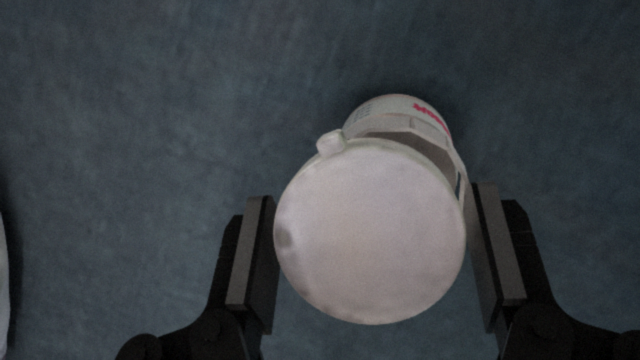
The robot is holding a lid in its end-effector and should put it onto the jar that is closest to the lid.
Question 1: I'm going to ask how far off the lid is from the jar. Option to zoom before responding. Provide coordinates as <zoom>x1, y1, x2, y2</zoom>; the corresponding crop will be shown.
<zoom>210, 0, 560, 350</zoom>
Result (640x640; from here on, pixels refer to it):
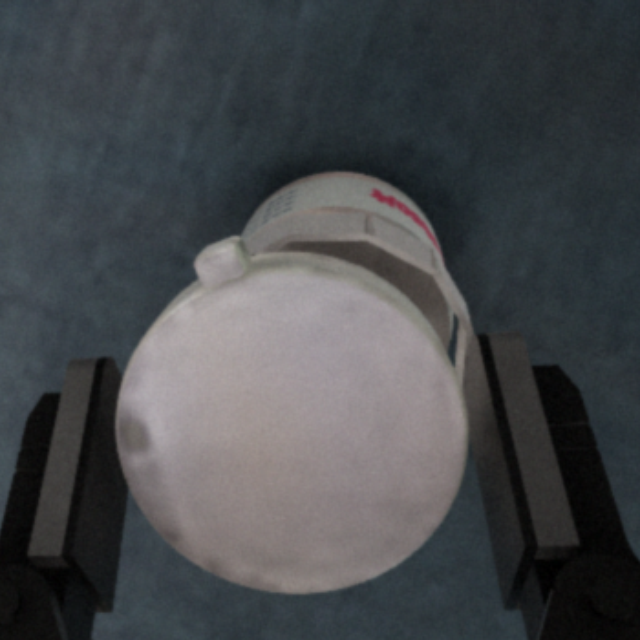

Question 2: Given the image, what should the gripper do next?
Swing the lid's back end 11° farther from the camera, pivoting on its leading end. Move the lid 6 mm right. Then guide it straight on.
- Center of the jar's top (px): (328, 362)
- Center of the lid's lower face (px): (289, 409)
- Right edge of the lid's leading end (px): (453, 428)
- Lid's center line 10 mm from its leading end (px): (287, 433)
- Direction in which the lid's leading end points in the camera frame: [0.15, -0.27, 0.95]
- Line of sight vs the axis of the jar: 29°
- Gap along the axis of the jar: 17 mm
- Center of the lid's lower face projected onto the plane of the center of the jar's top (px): (297, 358)
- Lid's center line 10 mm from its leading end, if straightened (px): (284, 444)
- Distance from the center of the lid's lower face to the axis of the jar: 6 mm
